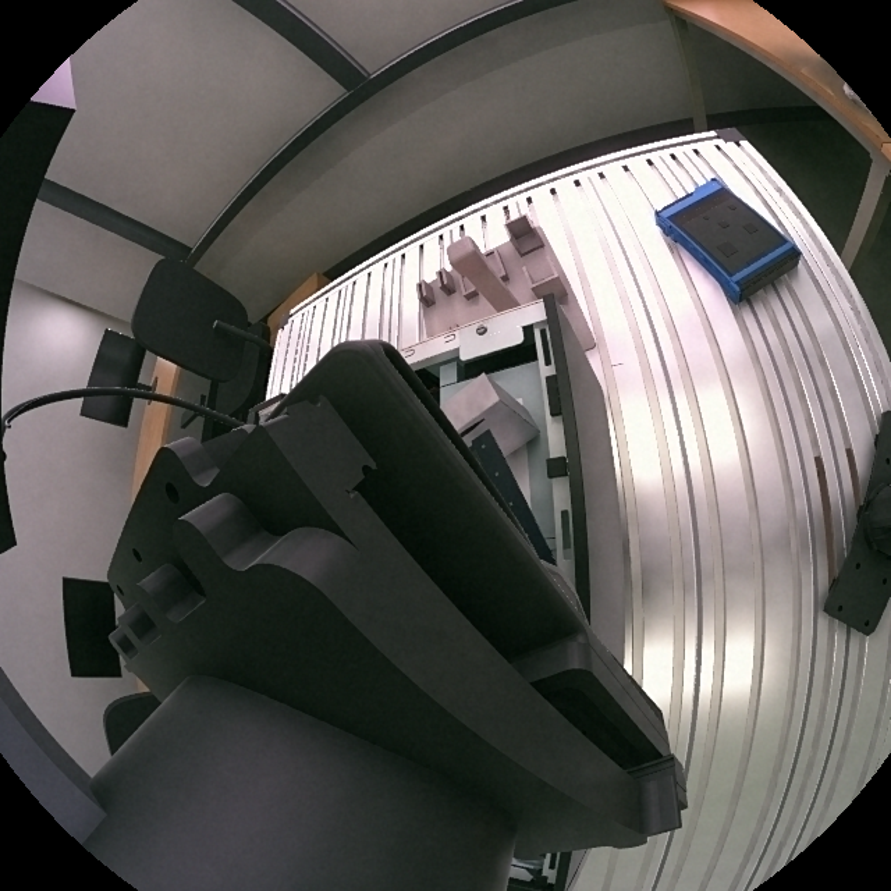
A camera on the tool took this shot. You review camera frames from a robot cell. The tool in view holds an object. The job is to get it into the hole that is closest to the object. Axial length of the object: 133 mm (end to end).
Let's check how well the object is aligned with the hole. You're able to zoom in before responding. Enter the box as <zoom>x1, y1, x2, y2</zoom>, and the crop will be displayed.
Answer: <zoom>380, 360, 520, 500</zoom>
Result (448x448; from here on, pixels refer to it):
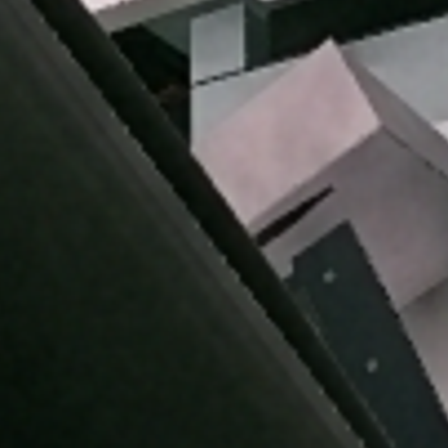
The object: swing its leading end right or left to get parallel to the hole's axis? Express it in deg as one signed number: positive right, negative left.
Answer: -1
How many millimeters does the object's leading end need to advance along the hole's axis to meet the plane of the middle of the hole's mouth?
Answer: 10.9 mm
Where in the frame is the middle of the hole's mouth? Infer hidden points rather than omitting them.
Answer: (254, 244)
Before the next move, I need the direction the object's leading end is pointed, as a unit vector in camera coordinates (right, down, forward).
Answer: [-0.35, -0.81, 0.47]
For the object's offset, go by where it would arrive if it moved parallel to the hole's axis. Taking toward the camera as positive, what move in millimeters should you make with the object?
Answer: -9.5 mm
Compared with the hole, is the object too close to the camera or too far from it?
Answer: Too close
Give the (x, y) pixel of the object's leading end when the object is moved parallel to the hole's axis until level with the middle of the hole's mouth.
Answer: (237, 218)
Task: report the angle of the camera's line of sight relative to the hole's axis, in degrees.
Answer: 62°
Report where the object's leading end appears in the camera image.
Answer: (265, 278)
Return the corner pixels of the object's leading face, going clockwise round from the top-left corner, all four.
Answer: (184, 332), (346, 219), (350, 221), (190, 334)
